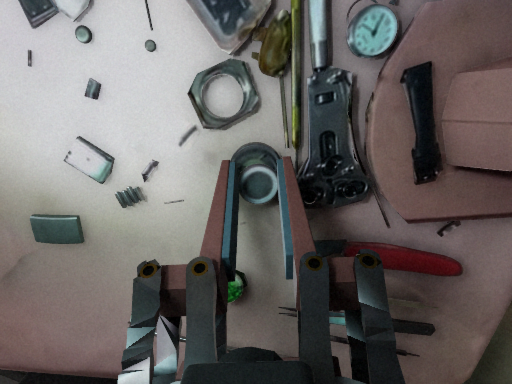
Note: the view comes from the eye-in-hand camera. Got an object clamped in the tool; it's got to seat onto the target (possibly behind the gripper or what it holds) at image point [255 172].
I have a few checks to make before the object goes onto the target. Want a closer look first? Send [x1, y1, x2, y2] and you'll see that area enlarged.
[210, 120, 320, 230]
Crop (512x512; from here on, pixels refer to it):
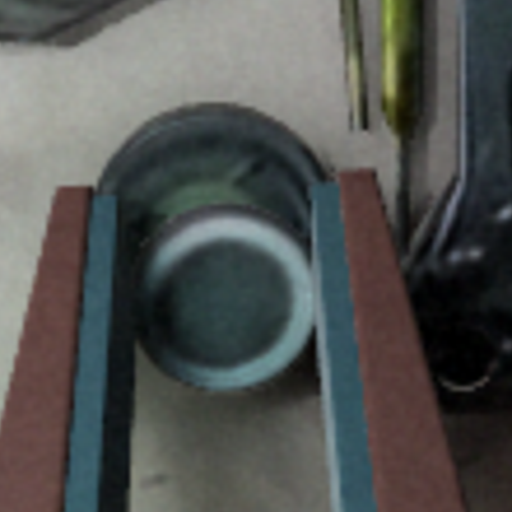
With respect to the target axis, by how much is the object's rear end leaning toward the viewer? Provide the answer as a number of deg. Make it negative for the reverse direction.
4
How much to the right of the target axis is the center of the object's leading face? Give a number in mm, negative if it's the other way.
1.9
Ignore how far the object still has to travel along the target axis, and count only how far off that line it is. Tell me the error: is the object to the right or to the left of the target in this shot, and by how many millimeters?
To the right, 1.9 millimeters
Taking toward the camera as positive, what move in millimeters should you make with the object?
4.8 mm
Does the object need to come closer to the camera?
Yes.
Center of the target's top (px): [212, 243]
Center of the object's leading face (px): [225, 296]
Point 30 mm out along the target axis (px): [208, 324]
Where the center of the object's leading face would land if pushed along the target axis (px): [225, 279]
